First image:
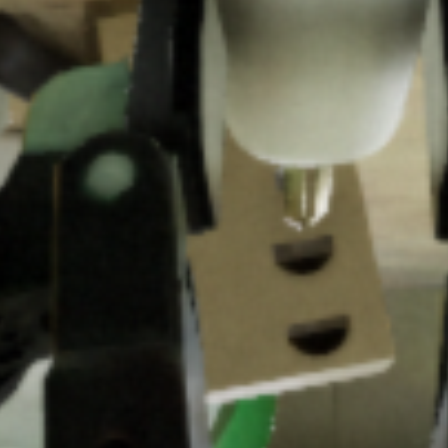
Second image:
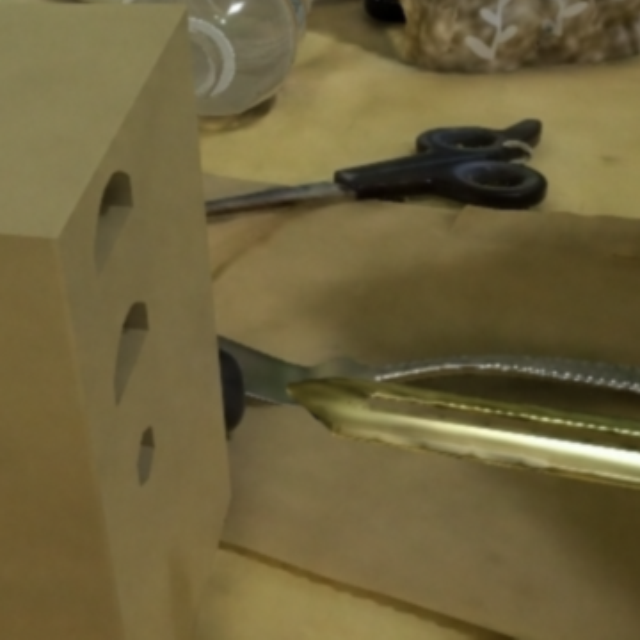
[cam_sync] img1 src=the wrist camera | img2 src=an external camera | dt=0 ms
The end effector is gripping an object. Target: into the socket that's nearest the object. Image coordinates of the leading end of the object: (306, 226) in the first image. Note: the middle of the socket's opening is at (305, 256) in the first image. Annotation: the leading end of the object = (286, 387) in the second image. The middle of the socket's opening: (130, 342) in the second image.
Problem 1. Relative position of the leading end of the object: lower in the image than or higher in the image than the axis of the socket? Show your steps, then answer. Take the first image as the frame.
Leading end at (306, 226), socket at (305, 256)
Gap along the axis ≈ 19.8 mm
Pushed straight in, it lands at (306, 242)
Its miss has a component of 14.0 px up in the image
Scale that way ≈ 4.02 px/mm
Offset = 14.0 / 4.02 = 3.5 mm
Answer: higher
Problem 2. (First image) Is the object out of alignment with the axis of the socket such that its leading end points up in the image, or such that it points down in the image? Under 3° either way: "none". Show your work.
Leading end at (306, 226)
50 mm back along its center line: (310, 153)
If it were straight, that would be at (305, 170)
The difference has a component of 16.9 px up in the image
At about 5.24 px/mm, that's 16.9 / 5.24 = 3.2 mm
Its tail end leans asin(3.2 / 50) = 4° that way, so its leading end points down in the image
Answer: down
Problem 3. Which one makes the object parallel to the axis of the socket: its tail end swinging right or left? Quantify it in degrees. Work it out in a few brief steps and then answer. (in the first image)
Leading end at (306, 226)
50 mm back along its center line: (310, 153)
If it were straight, that would be at (305, 170)
The difference has a component of 5.3 px right
At about 5.44 px/mm, that's 5.3 / 5.44 = 1.0 mm
Its tail end leans asin(1.0 / 50) = 1° that way, so its leading end points left
Answer: left, 1°
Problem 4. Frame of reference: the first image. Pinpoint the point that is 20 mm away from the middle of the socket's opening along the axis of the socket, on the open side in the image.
(304, 241)
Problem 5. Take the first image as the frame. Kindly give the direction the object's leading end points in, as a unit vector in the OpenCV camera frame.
[0.00, 0.24, 0.97]
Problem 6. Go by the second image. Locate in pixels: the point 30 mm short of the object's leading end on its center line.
(555, 441)
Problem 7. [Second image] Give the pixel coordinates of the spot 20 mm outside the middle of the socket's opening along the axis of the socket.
(288, 361)
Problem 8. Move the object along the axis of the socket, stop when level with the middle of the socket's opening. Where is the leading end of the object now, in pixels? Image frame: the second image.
(130, 367)
